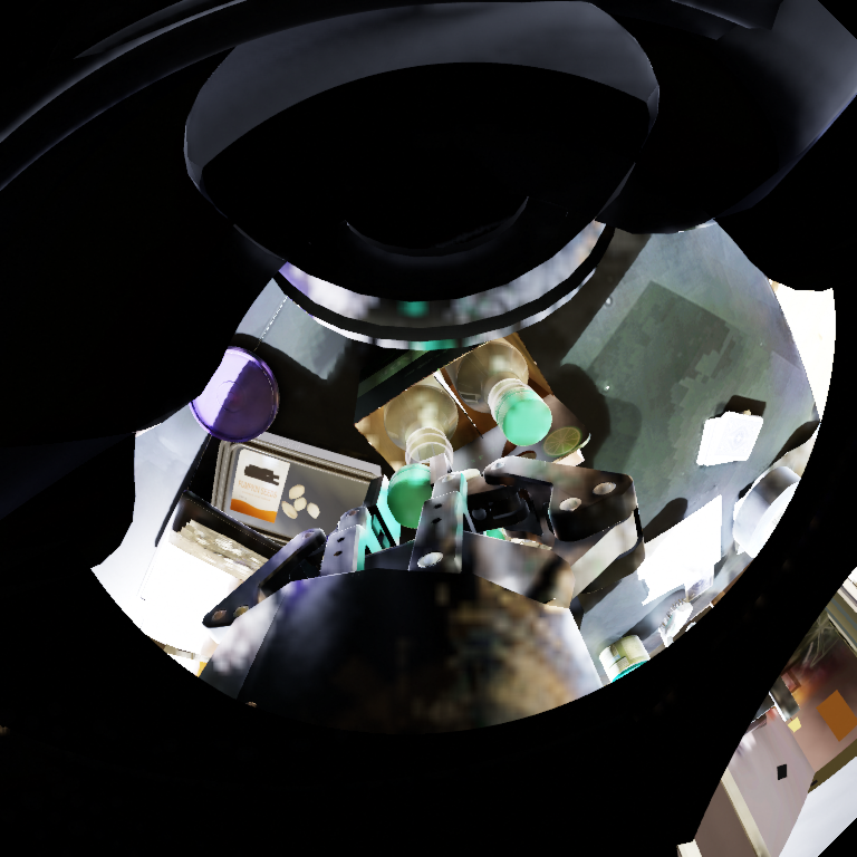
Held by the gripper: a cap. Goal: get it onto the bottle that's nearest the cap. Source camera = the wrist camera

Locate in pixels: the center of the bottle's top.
[433, 474]
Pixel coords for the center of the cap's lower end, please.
[415, 488]
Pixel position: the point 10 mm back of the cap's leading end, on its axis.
[415, 497]
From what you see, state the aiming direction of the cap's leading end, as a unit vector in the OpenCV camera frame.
[-0.03, -0.27, 0.96]
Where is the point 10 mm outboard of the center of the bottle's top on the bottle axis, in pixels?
[436, 485]
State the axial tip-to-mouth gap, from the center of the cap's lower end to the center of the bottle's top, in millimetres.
9.6
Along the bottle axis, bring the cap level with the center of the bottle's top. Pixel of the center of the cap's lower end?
[414, 477]
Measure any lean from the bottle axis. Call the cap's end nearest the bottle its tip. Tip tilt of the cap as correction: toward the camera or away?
As correction, the tip should be tilted 11° toward the camera.
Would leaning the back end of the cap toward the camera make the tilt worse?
Yes
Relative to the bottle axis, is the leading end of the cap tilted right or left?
Right
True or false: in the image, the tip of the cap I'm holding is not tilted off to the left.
True
